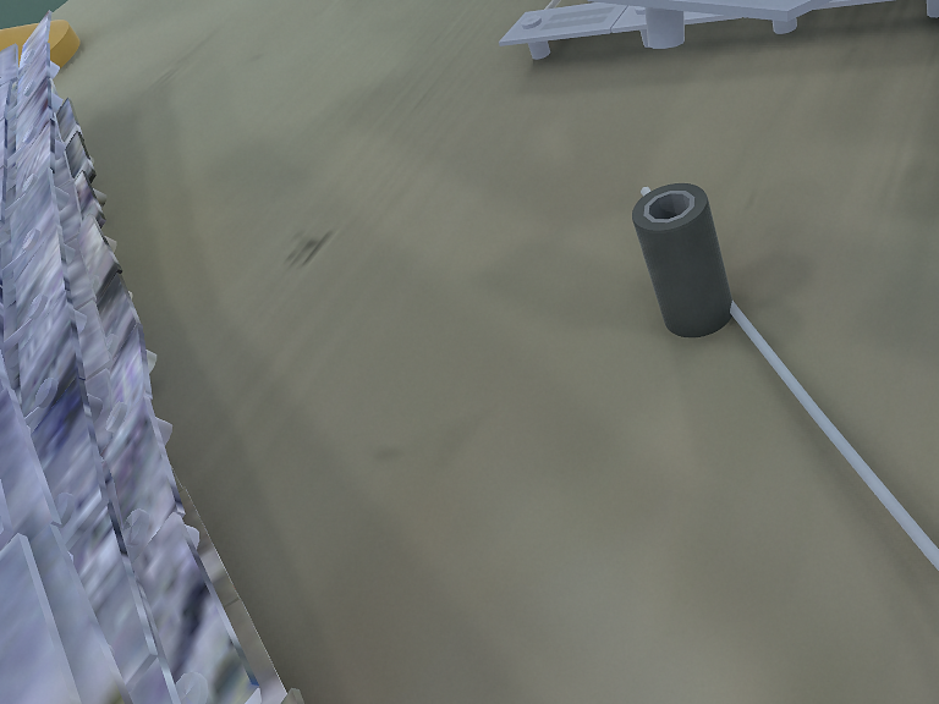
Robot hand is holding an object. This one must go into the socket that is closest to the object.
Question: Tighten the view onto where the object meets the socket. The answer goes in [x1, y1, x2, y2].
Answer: [530, 0, 870, 340]
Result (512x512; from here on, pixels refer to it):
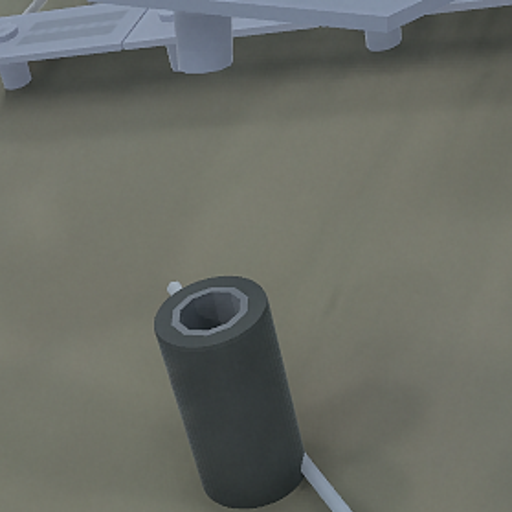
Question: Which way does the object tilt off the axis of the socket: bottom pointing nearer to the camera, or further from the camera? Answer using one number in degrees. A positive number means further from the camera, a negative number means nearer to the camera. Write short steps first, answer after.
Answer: If it were straight, the object would be seen about 64° from end-on
It's seen about 74° from end-on
Its rear end leans 74 - 64 = 10° further from the camera, so its bottom points nearer to the camera
So: -10
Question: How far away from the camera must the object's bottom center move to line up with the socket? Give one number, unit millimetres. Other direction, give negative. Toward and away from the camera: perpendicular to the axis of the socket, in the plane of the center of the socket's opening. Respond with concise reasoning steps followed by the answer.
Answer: Bottom at (205, 64), socket at (209, 310)
Gap along the axis ≈ 29.8 mm
Pushed straight in, it lands at (257, 278)
Its miss has a component of 18.2 px further from the camera
Scale that way ≈ 4.6 px/mm
Offset = 18.2 / 4.6 = 4.0 mm
So: -4.0
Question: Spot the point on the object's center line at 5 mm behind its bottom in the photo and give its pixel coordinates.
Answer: (203, 19)
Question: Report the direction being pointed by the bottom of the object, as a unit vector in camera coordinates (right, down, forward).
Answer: [0.17, 0.83, 0.54]
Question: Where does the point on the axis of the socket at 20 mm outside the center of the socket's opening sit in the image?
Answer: (172, 174)
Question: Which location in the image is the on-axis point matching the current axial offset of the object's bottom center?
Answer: (151, 99)
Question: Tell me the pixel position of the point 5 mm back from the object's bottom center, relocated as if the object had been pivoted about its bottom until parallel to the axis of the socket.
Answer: (195, 23)
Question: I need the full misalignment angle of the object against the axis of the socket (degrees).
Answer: 14 degrees
